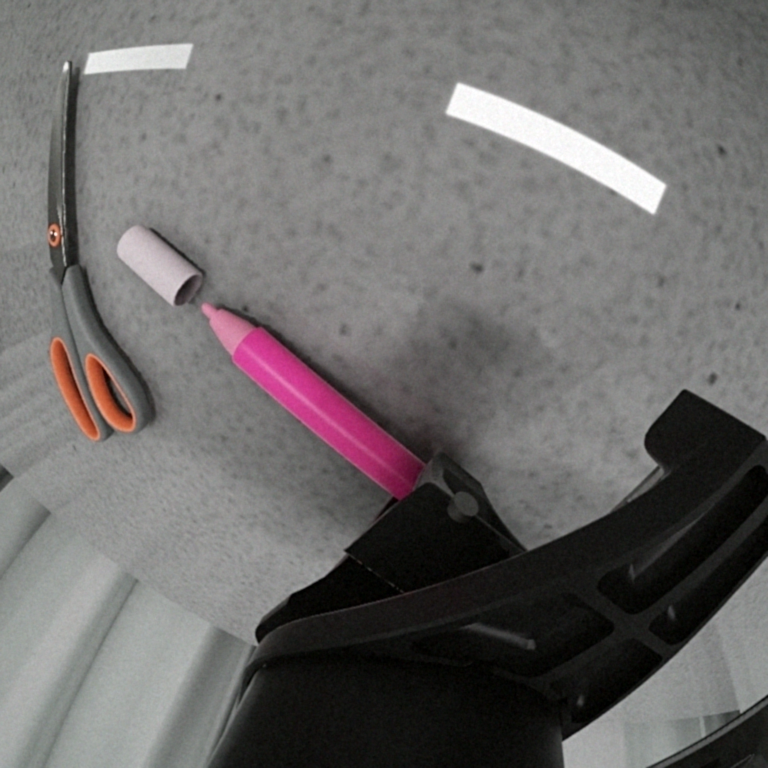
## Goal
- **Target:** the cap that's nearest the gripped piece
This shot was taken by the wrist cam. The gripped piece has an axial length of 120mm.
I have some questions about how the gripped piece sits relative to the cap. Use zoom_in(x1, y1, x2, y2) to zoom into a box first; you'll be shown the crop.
zoom_in(140, 250, 270, 380)
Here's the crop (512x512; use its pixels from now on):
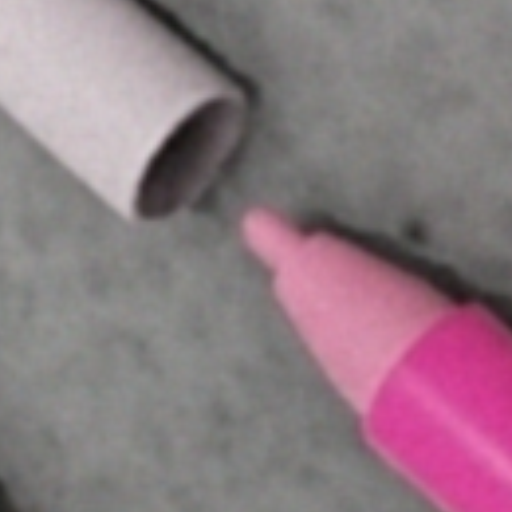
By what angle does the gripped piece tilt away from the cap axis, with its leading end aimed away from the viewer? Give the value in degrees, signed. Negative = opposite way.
4
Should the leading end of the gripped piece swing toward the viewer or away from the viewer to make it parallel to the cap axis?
toward
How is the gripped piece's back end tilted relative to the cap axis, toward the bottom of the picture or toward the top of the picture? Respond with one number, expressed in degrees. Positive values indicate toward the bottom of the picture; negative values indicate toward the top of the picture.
2
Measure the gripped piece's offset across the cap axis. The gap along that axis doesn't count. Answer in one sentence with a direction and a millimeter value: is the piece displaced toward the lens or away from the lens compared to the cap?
It is displaced 1.6 mm toward the lens.
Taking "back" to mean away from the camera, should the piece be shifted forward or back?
back
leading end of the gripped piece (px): (252, 218)
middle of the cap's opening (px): (188, 158)
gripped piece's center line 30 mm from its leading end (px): (481, 423)
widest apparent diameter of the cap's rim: 151 px
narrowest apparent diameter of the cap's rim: 59 px
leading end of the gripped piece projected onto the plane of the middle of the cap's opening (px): (181, 157)
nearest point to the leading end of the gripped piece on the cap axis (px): (259, 219)
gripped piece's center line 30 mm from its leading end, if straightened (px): (492, 418)
